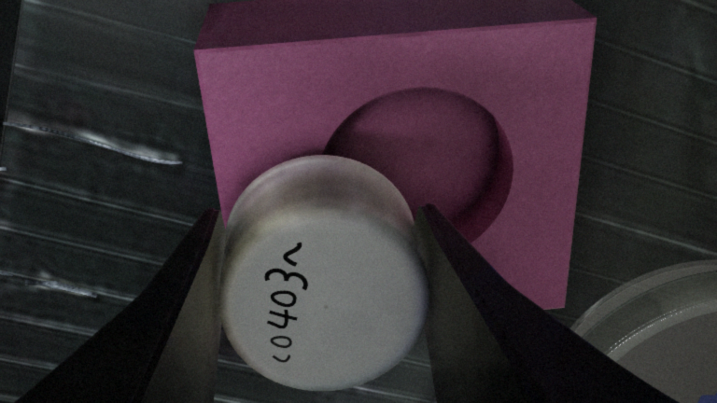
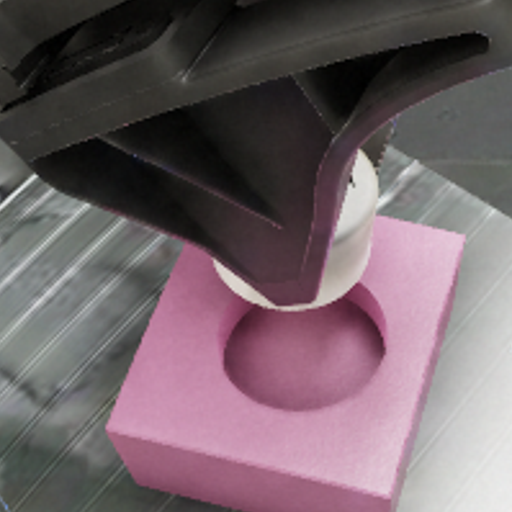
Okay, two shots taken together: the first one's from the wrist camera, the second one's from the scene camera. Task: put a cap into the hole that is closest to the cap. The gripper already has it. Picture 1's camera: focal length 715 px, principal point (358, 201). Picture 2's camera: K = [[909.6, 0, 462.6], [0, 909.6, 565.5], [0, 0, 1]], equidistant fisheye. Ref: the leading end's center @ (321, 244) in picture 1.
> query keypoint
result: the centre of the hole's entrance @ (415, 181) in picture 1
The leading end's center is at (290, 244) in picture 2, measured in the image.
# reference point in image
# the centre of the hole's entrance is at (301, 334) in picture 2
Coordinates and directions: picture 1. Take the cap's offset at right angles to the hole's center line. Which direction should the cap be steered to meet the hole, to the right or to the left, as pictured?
It should be steered to the right.

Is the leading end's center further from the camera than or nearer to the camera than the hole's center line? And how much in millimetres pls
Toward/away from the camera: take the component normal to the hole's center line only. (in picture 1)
7 mm further

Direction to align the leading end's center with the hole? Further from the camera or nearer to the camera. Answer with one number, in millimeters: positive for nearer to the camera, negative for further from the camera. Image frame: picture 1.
7

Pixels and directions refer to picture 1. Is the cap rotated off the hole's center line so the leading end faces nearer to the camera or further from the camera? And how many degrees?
6 degrees further

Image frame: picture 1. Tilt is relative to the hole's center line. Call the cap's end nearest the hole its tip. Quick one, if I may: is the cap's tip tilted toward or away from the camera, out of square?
Away
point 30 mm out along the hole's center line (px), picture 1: (443, 258)
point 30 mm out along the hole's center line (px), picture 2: (295, 265)
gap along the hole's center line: 7 mm
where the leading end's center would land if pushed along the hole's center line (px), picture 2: (292, 259)
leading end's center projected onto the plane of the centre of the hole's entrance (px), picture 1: (319, 227)
